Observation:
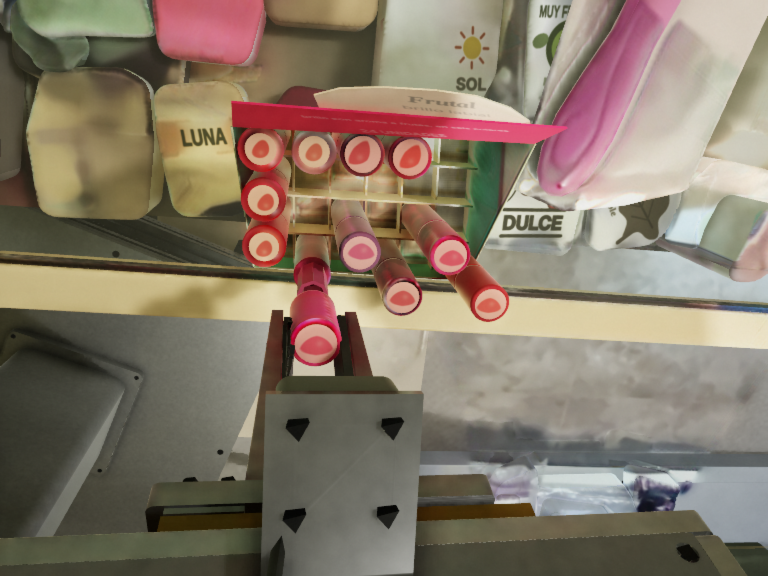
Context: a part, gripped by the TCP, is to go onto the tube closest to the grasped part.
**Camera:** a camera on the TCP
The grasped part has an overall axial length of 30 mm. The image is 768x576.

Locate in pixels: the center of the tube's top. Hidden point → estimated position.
(312, 295)
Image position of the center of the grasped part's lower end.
(312, 311)
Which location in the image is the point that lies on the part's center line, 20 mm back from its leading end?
(314, 331)
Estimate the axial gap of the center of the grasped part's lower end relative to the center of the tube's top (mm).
22.9 mm
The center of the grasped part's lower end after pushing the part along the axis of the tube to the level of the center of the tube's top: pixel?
(312, 290)
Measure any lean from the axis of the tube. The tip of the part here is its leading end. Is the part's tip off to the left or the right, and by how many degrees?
The left, 2°
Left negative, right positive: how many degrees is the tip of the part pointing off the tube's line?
-2°
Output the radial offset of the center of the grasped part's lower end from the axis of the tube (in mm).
2.0 mm
